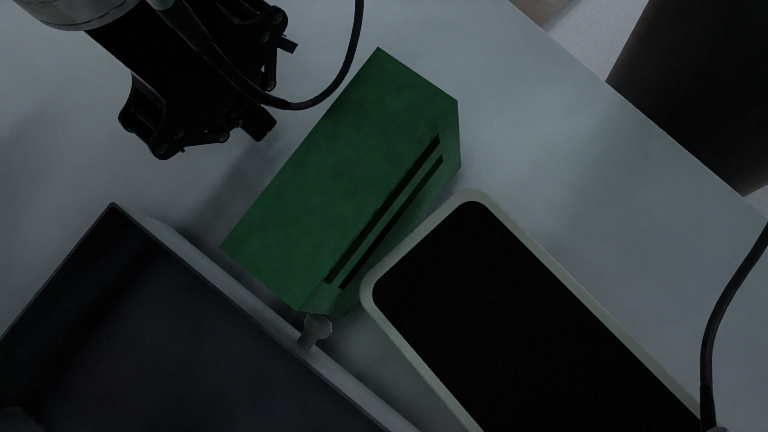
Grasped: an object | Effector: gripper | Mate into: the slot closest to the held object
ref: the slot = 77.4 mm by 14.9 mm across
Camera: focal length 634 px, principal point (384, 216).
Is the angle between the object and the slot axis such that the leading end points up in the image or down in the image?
up

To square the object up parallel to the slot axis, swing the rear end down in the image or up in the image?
up

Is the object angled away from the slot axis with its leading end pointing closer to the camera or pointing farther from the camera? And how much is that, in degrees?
farther, 6°

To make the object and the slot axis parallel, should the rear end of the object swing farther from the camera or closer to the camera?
farther

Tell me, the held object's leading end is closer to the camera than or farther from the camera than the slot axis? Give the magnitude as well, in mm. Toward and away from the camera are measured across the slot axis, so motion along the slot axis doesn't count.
Can't tell exactly from this view: somewhere between 6.0 mm closer and 4.0 mm farther. A closer look or another angle would help.
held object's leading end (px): (412, 236)
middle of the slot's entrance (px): (392, 222)
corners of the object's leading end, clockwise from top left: (357, 280), (461, 185), (463, 193), (364, 284)
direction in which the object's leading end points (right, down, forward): [-0.64, -0.70, 0.32]
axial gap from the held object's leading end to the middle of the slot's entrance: 11.3 mm
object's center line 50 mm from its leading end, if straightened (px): (500, 302)
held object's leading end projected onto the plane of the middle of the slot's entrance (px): (392, 221)
